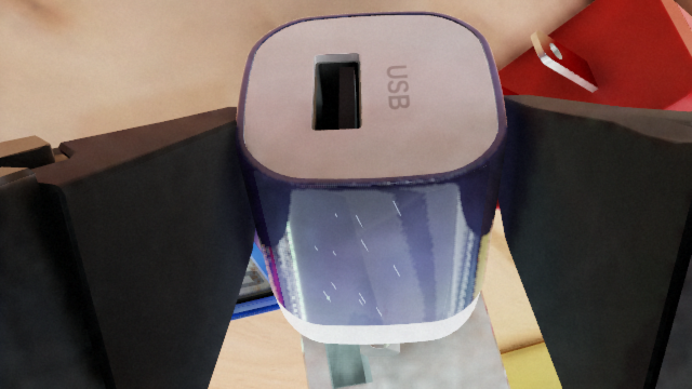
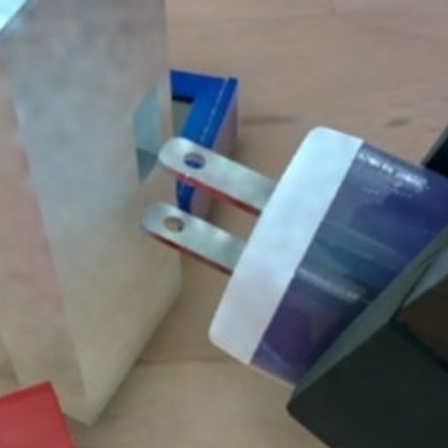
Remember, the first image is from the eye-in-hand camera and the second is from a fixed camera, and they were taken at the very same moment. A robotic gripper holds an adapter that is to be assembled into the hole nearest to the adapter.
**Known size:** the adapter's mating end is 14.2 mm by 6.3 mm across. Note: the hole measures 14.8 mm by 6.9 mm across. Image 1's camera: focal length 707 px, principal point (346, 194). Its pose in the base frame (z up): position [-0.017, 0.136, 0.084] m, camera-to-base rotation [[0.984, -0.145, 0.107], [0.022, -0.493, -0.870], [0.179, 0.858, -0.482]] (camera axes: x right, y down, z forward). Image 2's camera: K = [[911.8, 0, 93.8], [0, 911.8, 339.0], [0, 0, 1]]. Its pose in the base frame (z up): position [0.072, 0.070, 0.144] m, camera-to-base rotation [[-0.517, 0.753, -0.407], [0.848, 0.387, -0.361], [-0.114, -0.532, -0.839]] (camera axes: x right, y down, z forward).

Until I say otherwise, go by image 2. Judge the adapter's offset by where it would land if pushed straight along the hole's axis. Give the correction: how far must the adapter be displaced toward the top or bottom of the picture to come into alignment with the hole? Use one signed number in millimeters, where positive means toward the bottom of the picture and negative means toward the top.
-5.9 mm

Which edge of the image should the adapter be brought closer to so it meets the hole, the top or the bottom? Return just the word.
top

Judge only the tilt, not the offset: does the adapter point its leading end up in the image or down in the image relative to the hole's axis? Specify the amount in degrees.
up, 5°

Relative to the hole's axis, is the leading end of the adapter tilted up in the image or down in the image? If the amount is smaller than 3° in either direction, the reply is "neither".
up

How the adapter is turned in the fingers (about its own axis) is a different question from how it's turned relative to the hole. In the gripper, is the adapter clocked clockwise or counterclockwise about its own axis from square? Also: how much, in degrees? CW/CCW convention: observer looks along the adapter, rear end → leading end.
0°

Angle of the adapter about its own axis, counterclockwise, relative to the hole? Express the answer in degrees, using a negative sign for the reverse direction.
-10

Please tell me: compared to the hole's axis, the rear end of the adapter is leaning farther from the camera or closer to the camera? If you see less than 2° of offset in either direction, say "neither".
farther

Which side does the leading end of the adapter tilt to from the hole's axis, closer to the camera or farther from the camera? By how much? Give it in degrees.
closer, 11°

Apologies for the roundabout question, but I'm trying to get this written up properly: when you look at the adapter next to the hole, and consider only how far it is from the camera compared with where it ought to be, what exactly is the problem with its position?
It's too close to the camera

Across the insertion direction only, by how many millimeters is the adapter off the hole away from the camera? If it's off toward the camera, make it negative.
-2.5 mm
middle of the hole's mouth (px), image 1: (344, 343)
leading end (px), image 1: (379, 319)
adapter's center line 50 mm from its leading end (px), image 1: (368, 94)
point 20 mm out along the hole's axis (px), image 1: (347, 300)
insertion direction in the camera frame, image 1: [-0.02, 0.49, 0.87]
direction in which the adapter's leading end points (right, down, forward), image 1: [0.06, 0.65, 0.76]
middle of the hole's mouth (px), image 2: (147, 136)
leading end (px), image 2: (153, 183)
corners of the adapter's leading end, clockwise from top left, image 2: (173, 133), (152, 204), (135, 229), (154, 158)
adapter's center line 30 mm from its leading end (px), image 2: (347, 276)
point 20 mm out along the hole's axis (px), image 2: (274, 181)
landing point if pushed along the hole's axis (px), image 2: (127, 173)
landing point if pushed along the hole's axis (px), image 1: (377, 327)

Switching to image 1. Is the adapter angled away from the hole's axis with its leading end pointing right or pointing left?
right

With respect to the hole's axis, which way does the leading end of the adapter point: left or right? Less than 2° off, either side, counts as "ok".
right
